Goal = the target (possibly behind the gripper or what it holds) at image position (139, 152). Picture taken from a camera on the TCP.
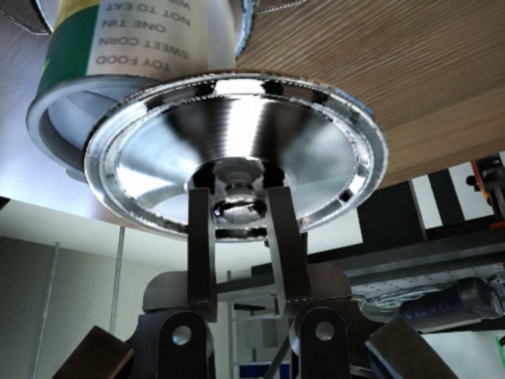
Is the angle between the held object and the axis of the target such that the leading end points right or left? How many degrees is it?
1 degree right
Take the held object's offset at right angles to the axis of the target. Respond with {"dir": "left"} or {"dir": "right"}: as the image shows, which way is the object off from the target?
{"dir": "right"}
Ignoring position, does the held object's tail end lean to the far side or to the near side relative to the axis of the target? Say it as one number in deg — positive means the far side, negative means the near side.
-6
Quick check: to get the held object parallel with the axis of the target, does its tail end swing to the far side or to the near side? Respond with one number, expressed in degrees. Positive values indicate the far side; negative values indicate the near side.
6
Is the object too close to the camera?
No.
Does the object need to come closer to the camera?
Yes.
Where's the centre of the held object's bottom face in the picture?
(239, 178)
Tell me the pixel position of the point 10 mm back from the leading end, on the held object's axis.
(240, 204)
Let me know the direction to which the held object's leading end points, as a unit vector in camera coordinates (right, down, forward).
[-0.05, -0.86, 0.51]
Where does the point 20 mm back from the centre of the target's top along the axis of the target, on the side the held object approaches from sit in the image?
(133, 207)
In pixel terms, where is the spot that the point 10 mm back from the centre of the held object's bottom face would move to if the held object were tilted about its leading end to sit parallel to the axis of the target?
(240, 205)
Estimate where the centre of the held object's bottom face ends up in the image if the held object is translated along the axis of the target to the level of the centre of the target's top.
(238, 158)
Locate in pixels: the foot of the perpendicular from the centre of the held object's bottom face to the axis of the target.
(136, 173)
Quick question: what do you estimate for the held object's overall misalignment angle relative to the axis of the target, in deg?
6
